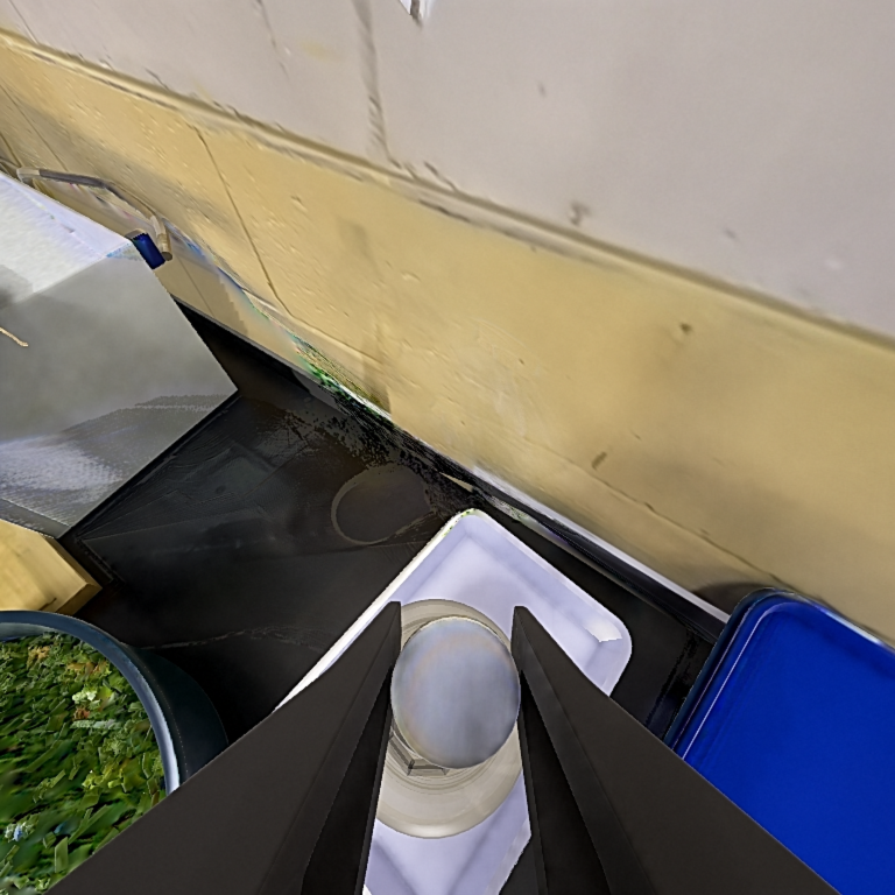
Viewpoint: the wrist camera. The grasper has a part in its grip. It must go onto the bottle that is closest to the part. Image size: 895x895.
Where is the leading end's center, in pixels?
[454, 681]
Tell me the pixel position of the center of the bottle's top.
[427, 719]
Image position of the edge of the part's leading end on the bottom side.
[455, 757]
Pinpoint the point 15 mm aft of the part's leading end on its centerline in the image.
[455, 686]
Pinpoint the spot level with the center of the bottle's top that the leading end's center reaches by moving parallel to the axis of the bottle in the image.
[454, 680]
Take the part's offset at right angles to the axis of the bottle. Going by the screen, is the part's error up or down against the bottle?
The error is up on the screen.
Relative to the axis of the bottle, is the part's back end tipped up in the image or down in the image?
down
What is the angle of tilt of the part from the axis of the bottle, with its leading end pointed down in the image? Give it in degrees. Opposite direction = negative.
-4
